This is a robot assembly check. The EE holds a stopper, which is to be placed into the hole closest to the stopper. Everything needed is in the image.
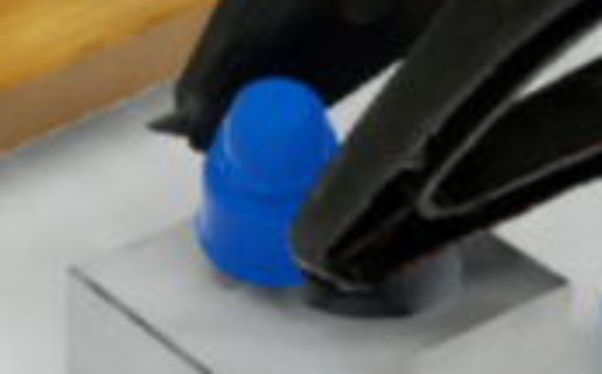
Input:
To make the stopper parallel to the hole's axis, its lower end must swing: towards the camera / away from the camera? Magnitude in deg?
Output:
18° towards
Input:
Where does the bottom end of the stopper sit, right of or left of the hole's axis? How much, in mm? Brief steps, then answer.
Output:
Lower end at (272, 227), hole at (364, 263)
Gap along the axis ≈ 4.0 mm
Pushed straight in, it lands at (270, 257)
Its miss has a component of 93.8 px left
Scale that way ≈ 9.21 px/mm
Offset = 93.8 / 9.21 = 10.2 mm
Answer: 10.2 mm left
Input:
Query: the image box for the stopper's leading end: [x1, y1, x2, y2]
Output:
[196, 169, 348, 287]
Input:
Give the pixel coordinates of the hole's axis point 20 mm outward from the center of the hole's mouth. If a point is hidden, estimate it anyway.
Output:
(378, 104)
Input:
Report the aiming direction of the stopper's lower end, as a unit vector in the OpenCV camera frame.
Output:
[-0.01, 0.66, 0.75]
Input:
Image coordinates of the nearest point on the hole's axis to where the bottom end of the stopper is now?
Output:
(366, 232)
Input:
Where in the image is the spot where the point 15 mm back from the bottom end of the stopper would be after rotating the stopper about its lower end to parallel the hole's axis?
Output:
(280, 107)
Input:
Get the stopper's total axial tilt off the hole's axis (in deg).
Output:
18
